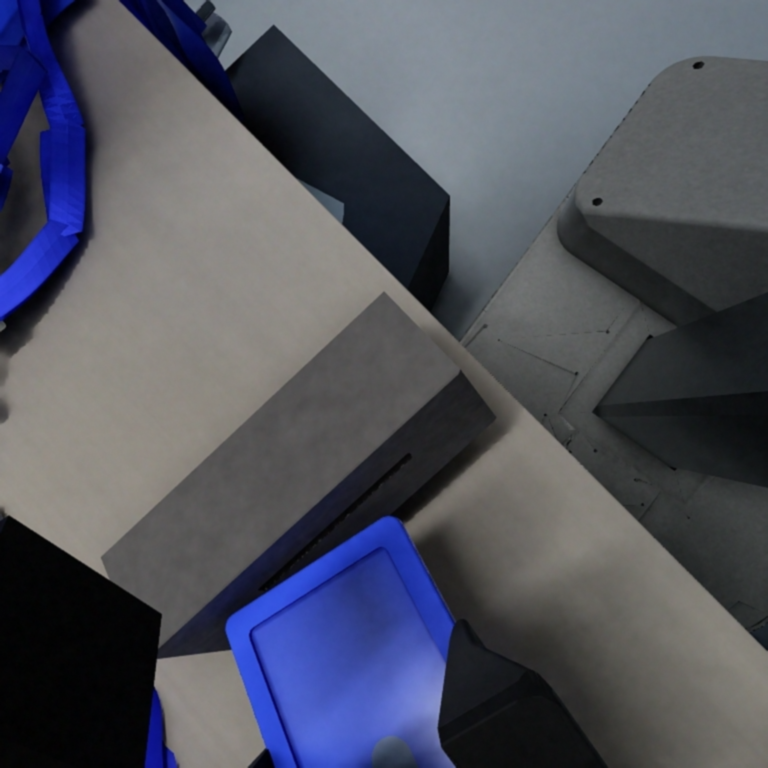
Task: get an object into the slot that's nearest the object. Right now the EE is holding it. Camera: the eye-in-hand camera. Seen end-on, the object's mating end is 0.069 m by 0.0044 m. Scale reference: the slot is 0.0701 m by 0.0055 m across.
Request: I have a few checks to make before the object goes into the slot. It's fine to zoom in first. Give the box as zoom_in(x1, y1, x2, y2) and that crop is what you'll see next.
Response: zoom_in(100, 338, 530, 768)
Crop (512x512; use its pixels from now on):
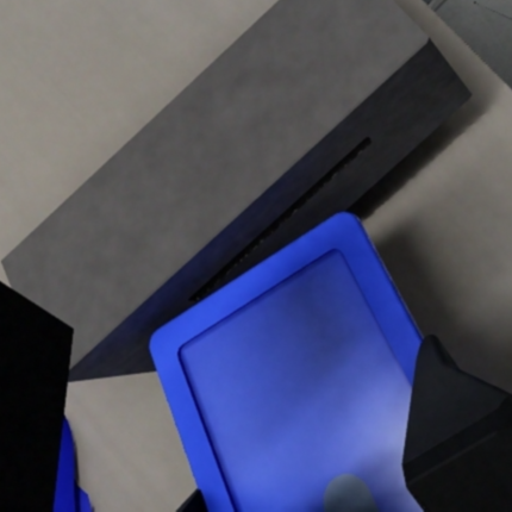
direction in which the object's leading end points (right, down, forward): [-0.46, -0.77, 0.45]
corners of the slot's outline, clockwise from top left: [187, 300], [367, 136], [373, 140], [197, 300]
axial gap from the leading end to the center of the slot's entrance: 7.4 mm
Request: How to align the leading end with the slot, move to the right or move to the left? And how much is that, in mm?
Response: 15.2 mm right
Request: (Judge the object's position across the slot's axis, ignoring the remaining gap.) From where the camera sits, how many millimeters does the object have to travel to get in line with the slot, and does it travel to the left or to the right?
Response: 15.2 mm, to the right
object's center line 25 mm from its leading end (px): [286, 360]
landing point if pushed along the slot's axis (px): [234, 250]
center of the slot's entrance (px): [280, 220]
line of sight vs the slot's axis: 68.2°
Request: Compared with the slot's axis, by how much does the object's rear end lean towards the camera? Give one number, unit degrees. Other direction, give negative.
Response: -5.2
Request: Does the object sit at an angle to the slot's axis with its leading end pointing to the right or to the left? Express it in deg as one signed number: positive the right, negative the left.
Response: 7.6
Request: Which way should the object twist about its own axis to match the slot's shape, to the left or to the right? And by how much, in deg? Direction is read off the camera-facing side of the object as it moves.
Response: 1.5° left
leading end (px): [247, 272]
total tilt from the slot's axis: 9.2°
